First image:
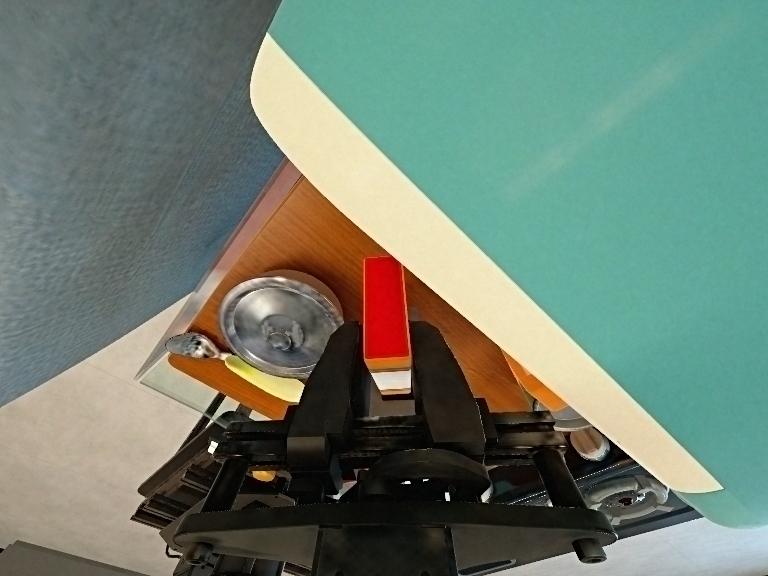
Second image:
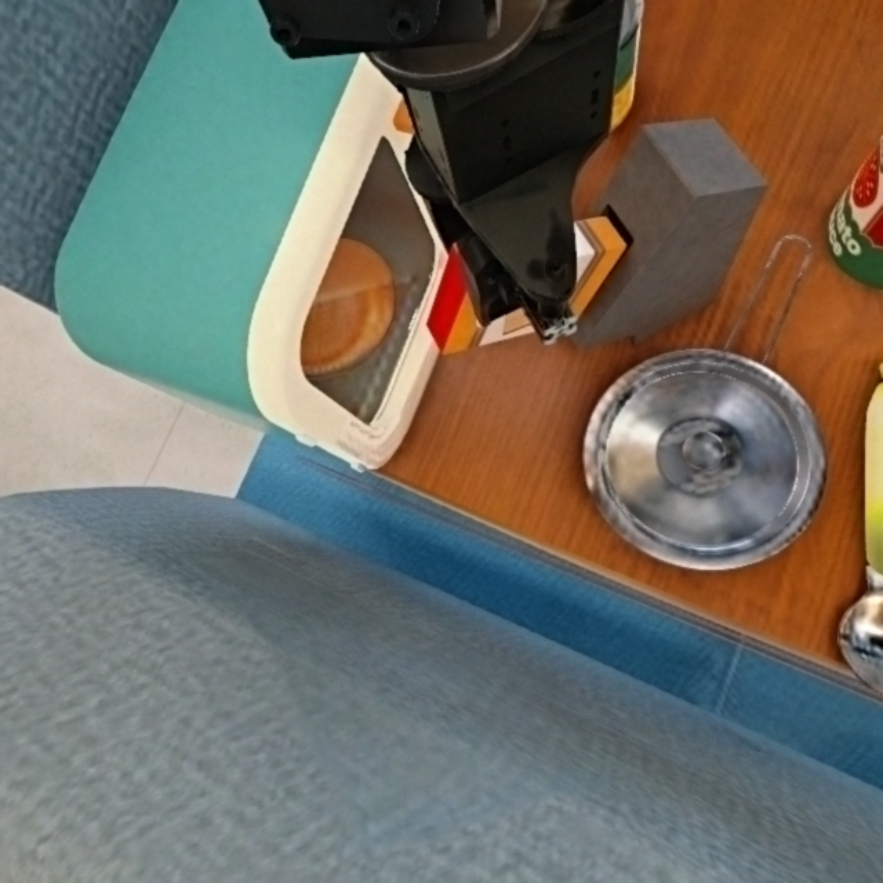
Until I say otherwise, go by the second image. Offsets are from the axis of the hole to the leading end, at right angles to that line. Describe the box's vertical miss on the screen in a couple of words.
Too far down
